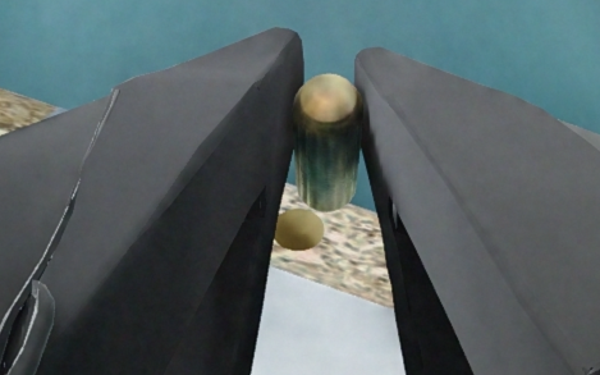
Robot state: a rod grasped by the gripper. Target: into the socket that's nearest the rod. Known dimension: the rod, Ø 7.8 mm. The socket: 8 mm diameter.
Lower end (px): [326, 191]
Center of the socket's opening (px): [297, 229]
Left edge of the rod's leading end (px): [298, 191]
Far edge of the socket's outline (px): [298, 208]
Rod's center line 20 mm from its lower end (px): [327, 117]
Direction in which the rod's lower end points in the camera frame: [-0.02, 0.46, 0.89]
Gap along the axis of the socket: 19.6 mm
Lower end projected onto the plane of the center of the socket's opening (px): [323, 276]

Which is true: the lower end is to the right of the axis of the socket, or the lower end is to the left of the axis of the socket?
Right

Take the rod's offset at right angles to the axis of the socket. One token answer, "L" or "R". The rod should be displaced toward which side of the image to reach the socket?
L

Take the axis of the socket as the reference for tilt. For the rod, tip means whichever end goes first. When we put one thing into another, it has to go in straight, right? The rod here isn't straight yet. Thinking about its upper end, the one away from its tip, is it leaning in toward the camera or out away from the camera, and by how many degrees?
In toward the camera, 16 degrees.

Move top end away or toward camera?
away

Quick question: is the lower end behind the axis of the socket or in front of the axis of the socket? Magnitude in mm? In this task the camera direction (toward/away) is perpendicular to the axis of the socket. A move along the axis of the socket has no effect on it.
In front, 8.6 mm

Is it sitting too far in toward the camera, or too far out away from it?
Too far in toward the camera
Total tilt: 16°
